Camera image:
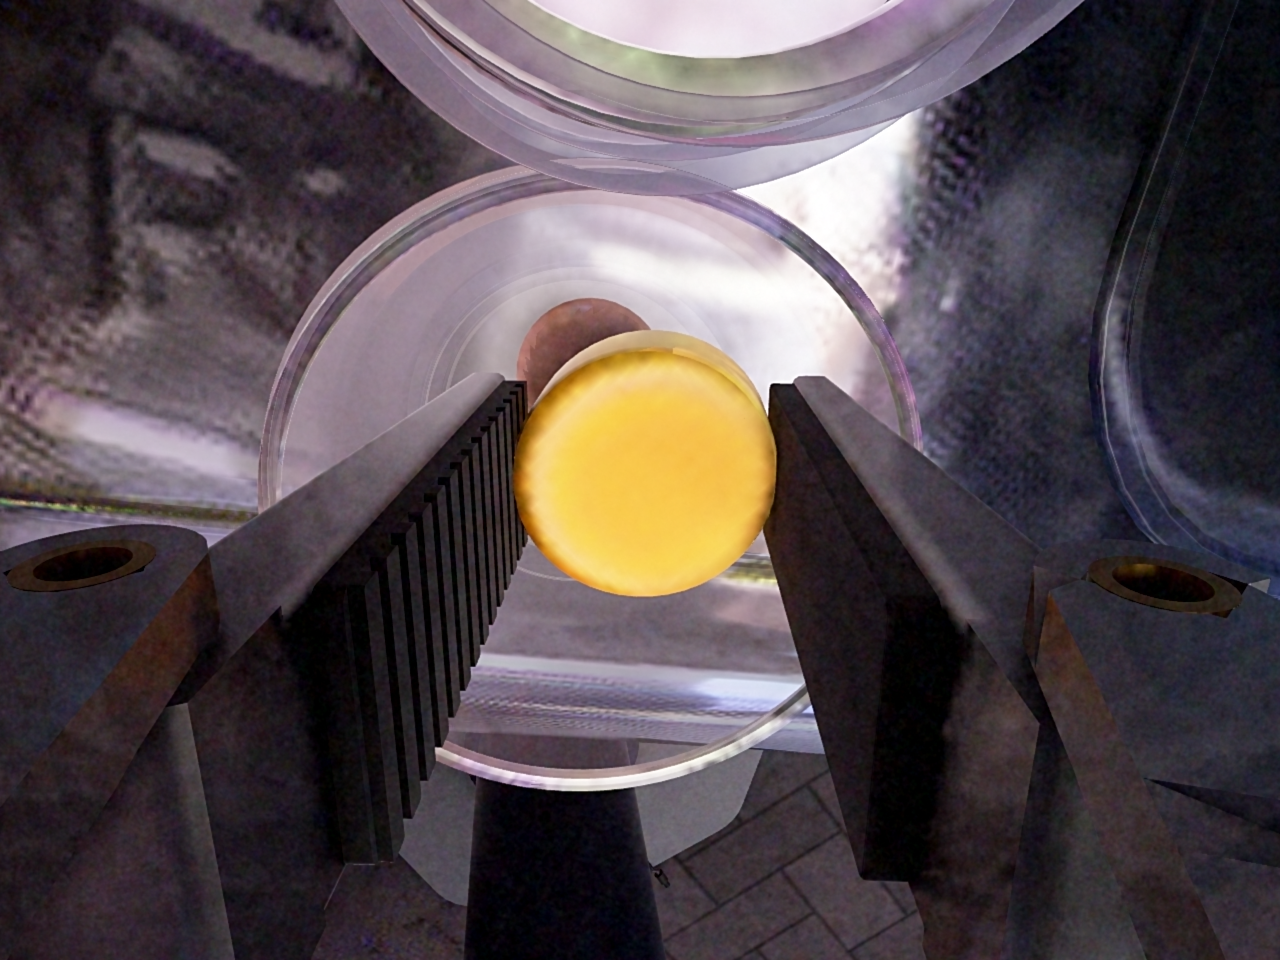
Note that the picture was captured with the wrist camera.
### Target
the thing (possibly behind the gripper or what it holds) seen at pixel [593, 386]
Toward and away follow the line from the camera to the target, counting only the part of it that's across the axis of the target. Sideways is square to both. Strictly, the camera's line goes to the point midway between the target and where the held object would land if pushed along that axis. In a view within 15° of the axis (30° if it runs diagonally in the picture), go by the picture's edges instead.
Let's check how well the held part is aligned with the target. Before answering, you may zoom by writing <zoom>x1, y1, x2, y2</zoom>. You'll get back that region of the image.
<zoom>400, 140, 830, 570</zoom>
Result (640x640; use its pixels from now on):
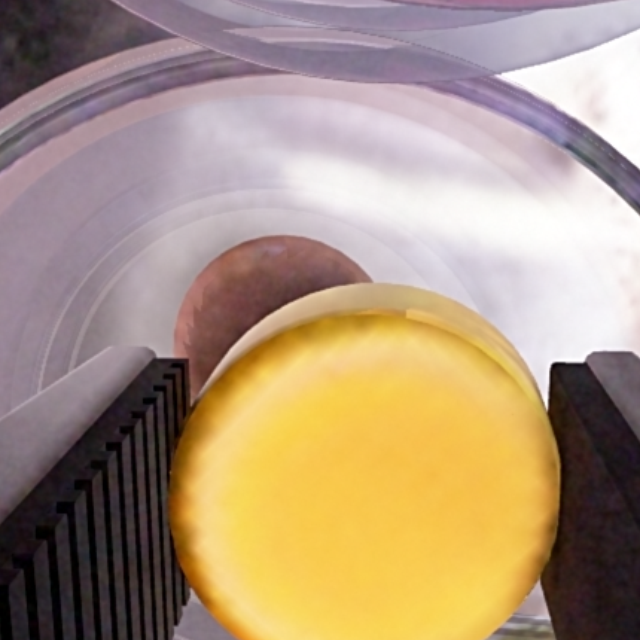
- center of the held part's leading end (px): (368, 457)
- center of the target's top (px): (288, 366)
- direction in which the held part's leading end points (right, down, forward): [0.01, -0.34, 0.94]

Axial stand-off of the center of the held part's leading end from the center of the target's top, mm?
Unclear from nearly end-on: roughly 21 to 36 mm. A look from the side would help.
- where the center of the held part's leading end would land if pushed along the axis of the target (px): (337, 391)

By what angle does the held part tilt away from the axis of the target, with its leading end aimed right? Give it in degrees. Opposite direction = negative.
8

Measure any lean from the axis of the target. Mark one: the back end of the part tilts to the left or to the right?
left

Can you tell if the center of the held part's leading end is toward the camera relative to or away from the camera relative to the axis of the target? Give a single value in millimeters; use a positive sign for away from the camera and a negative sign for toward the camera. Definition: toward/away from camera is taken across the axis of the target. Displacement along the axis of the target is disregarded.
5
